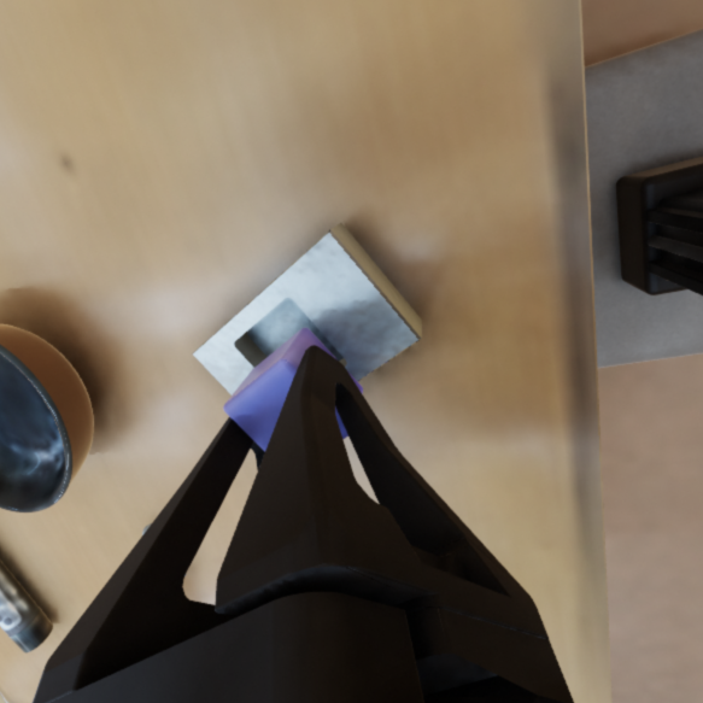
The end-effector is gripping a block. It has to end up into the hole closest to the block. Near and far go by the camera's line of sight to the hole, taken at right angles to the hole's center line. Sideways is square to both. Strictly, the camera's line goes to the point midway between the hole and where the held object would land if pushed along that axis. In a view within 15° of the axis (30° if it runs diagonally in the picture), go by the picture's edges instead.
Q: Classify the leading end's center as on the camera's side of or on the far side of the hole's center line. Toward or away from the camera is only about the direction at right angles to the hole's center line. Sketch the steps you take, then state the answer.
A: Leading end at [307, 378], hole at [289, 353]
Gap along the axis ≈ 3.7 mm
Pushed straight in, it lands at [309, 374]
Its miss has a component of 6.3 px away from the camera
Scale that way ≈ 2.41 px/mm
Offset = 6.3 / 2.41 = 2.6 mm
Final answer: far side
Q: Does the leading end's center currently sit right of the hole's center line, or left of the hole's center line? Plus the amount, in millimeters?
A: right, 10.1 mm
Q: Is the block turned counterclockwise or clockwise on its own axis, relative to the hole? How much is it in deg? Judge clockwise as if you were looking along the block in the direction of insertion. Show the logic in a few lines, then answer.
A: Across its leading end, its midline runs from [277, 347] to [335, 408]
Matched to the hole, that would run from [278, 347] to [335, 409]
So it's rolled about 1° counterclockwise
Final answer: counterclockwise, 1 degree
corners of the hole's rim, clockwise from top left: [232, 343], [288, 295], [349, 364], [289, 406]
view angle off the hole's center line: 31 degrees
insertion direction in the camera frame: [0.20, -0.35, 0.91]
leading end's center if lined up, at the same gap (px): [286, 358]
